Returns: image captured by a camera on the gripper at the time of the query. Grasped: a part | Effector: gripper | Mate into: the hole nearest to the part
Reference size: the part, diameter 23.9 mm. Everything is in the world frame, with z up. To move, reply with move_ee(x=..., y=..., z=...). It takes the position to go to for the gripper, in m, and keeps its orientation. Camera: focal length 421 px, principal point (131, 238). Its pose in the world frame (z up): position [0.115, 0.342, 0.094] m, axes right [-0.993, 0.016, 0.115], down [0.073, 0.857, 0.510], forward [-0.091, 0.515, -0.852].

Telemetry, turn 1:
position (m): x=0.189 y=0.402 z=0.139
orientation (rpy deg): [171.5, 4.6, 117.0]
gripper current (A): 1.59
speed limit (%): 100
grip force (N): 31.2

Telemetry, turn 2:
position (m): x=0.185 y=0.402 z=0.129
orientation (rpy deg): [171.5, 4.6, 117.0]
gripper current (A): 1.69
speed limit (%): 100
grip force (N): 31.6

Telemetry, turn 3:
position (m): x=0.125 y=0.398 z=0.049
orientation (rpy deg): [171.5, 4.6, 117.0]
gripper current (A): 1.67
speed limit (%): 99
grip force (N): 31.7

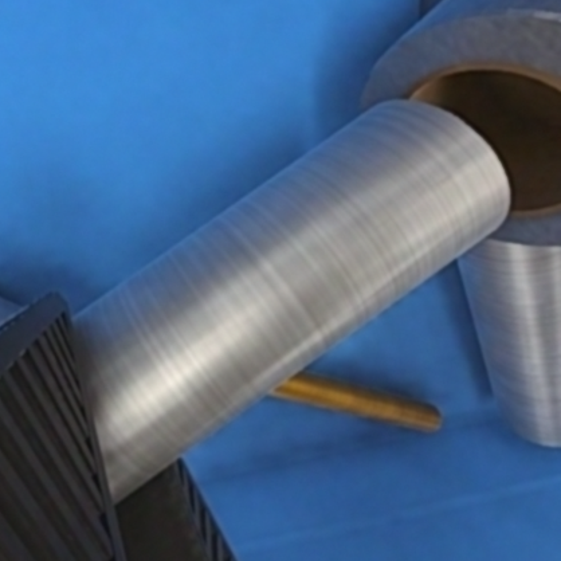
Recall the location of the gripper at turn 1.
x=0.189 y=0.402 z=0.139
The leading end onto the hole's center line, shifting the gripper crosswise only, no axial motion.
move_ee(x=0.123, y=0.400, z=0.051)
